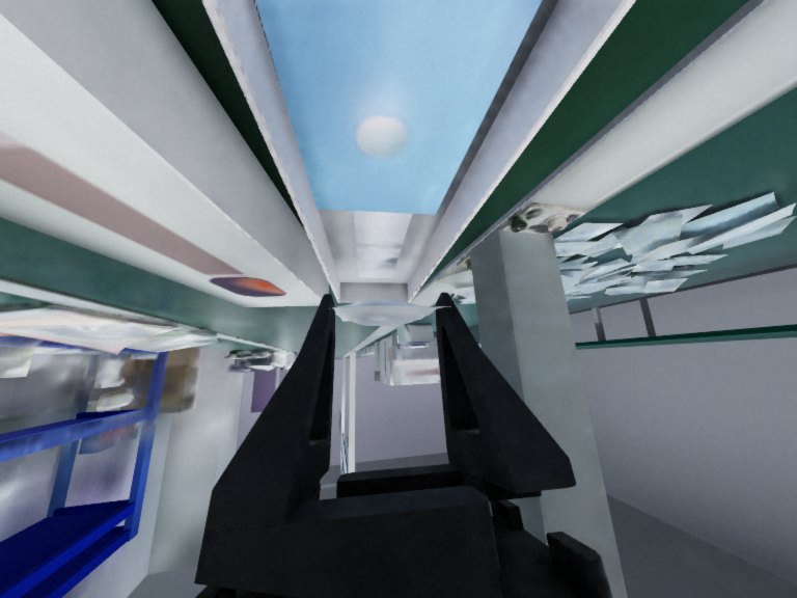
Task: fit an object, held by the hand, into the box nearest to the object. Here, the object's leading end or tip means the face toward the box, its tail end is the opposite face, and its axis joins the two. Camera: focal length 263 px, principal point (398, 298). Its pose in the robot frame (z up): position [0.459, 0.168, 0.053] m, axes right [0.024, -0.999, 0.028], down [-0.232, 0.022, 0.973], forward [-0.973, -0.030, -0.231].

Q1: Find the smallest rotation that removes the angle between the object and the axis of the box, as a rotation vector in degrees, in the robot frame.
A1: [1, 4, 0]
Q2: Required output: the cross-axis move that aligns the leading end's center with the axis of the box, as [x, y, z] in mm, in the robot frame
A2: [21.1, -0.6, 0.0]
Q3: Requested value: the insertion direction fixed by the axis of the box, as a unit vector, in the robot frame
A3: [0.00, 0.00, -1.00]
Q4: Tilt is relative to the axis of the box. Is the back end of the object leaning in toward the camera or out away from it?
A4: away
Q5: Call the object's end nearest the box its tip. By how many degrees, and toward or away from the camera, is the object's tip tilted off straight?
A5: 4.0 degrees, toward the camera.
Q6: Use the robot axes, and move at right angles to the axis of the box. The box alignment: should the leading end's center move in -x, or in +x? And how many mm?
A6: 21.1 mm +x
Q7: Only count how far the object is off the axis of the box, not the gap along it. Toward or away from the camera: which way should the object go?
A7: Toward the camera
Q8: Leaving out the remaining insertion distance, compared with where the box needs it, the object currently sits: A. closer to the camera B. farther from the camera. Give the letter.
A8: B
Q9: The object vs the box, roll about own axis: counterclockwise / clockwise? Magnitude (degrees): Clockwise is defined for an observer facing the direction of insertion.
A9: 1.9° counterclockwise
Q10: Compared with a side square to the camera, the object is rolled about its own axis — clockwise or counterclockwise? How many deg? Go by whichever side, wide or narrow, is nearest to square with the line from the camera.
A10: 2.0° clockwise
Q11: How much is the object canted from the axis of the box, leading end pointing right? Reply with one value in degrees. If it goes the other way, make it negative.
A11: 0.6
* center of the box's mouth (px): (382, 254)
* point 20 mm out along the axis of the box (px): (382, 291)
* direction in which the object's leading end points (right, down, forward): [-0.01, -0.99, 0.16]
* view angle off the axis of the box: 67.0°
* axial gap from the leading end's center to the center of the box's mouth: 22.9 mm
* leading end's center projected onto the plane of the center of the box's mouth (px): (382, 268)
